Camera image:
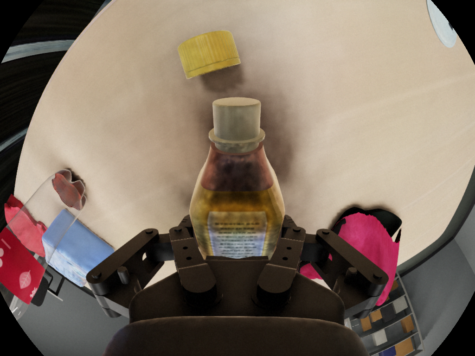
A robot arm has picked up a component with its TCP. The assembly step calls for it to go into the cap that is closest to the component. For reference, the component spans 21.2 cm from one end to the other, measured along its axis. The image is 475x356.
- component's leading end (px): [236, 101]
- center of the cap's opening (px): [213, 70]
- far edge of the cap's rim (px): [214, 70]
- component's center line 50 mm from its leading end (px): [237, 178]
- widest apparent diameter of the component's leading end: 48 px
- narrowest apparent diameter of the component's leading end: 9 px
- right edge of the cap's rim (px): [236, 64]
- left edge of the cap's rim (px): [191, 77]
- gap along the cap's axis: 1.94 cm
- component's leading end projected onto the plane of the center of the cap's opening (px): [226, 66]
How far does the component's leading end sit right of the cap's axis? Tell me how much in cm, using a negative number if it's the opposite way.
0.73
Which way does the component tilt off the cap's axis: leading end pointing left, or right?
right
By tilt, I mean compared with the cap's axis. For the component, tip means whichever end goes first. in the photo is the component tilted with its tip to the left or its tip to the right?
right
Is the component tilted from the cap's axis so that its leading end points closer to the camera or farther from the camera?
closer
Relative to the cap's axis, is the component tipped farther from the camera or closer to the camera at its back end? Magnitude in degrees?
farther, 2°
